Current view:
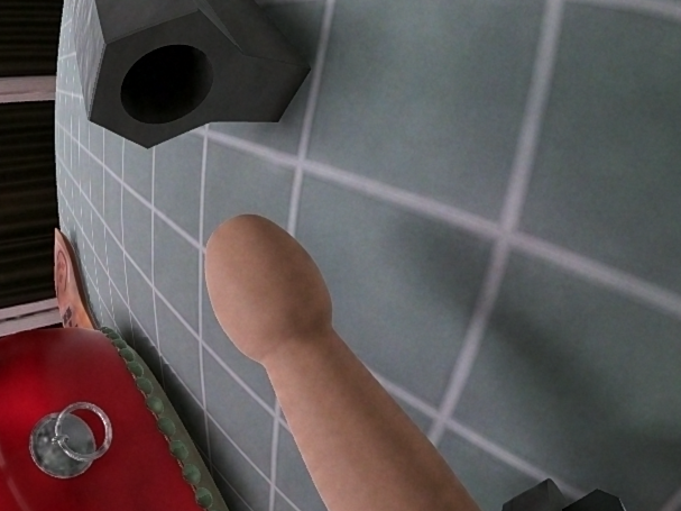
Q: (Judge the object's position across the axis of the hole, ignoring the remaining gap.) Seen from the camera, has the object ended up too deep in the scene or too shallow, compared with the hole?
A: Too shallow
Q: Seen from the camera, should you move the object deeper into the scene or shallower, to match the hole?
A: Deeper
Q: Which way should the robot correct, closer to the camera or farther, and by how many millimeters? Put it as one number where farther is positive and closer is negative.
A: +2.5 mm
